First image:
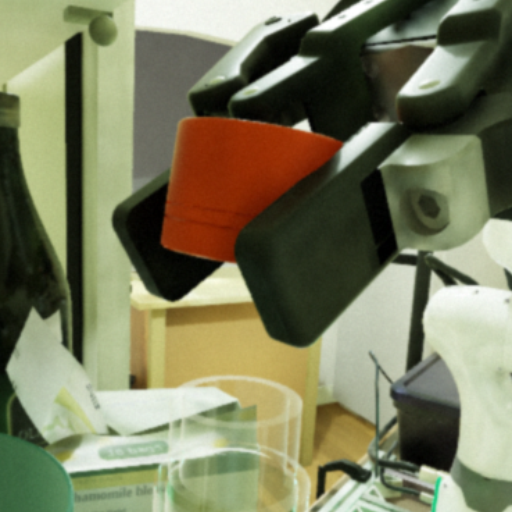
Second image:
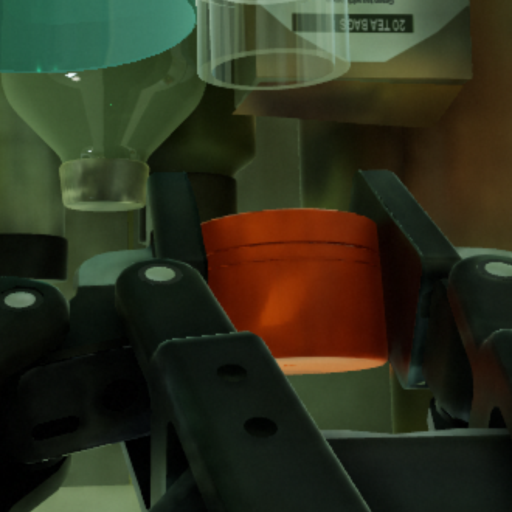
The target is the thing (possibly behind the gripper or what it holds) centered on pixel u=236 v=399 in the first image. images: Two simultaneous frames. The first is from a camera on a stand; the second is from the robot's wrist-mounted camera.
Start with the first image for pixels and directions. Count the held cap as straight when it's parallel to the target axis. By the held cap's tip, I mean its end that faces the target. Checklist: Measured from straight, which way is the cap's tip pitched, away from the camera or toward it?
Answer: The tip is pitched 4° toward the camera.
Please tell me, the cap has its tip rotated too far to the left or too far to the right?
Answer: Too far to the left.
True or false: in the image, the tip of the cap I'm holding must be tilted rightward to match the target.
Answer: True
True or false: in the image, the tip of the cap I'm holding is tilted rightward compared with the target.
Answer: False
